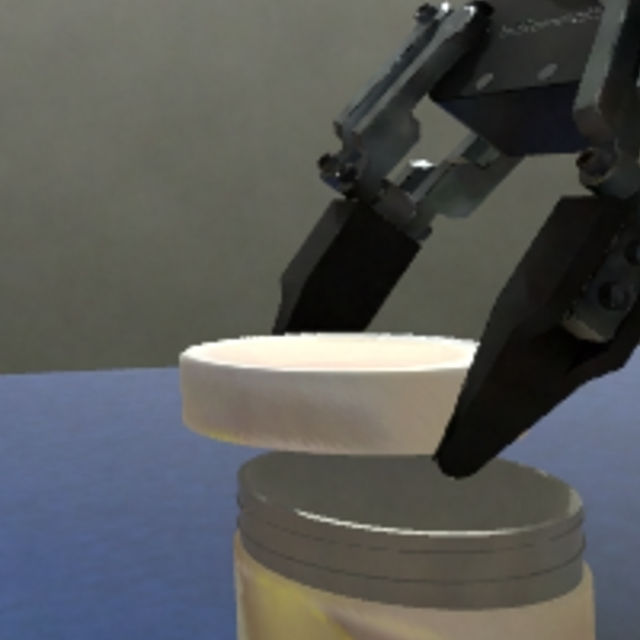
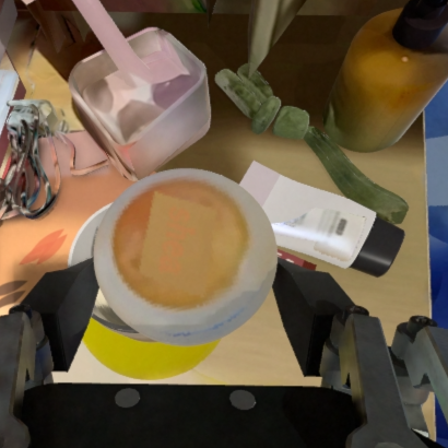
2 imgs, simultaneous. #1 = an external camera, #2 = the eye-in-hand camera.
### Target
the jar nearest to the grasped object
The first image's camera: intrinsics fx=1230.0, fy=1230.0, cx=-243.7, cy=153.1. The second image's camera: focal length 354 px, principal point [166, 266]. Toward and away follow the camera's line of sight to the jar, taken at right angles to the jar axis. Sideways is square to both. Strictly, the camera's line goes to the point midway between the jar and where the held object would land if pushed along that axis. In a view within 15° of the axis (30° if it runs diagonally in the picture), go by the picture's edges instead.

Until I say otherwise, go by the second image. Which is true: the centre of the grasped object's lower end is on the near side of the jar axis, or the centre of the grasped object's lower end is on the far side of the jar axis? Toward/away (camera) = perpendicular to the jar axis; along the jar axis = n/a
near side
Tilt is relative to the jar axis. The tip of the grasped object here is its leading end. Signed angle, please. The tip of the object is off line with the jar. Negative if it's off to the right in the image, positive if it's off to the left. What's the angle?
3°
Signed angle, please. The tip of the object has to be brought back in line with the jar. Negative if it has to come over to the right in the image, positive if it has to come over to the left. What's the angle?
-3°
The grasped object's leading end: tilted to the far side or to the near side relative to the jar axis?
far side
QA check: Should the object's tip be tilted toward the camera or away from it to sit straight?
The tip should be tilted 3° toward the camera.
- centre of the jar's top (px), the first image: [399, 483]
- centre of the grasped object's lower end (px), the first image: [346, 423]
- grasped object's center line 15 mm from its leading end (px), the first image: [341, 355]
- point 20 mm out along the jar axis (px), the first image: [395, 385]
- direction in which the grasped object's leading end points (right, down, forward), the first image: [0.05, 1.00, -0.04]
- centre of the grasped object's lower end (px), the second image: [184, 261]
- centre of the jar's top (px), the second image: [134, 259]
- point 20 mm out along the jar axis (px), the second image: [123, 244]
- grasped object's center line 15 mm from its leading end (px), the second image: [184, 249]
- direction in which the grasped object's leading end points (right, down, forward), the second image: [0.05, 0.27, 0.96]
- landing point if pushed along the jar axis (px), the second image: [185, 265]
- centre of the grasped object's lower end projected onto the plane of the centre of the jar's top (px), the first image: [348, 452]
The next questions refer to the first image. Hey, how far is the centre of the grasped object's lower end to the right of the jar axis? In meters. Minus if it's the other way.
-0.0095
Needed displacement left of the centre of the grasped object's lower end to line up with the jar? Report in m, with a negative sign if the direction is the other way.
-0.0095
